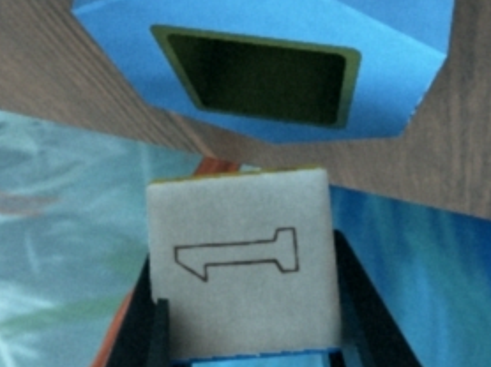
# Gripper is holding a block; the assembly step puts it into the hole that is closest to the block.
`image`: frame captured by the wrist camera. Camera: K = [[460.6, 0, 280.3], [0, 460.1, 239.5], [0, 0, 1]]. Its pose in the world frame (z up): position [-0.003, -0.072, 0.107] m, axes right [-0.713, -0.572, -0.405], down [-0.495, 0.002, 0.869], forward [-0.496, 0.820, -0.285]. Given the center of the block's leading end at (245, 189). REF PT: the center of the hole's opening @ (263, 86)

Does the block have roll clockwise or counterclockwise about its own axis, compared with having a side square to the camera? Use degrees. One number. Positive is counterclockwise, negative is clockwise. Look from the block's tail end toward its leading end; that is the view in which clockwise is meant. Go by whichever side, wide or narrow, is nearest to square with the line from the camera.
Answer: 6.3
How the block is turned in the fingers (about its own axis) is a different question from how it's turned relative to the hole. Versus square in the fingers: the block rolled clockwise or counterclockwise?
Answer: counterclockwise
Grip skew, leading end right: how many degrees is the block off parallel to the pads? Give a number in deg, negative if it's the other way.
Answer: 0.3
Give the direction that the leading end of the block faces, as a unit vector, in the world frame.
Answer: [0.50, 0.12, -0.85]
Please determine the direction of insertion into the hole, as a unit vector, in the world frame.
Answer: [0.32, 0.00, -0.95]
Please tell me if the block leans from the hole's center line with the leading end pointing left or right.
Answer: left
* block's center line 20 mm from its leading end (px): (253, 291)
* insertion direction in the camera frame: [0.16, -0.98, 0.11]
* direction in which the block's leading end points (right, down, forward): [-0.08, -0.99, 0.09]
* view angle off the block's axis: 78.1°
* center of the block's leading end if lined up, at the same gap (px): (245, 188)
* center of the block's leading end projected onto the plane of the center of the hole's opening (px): (263, 88)
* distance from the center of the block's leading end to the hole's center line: 0.9 mm
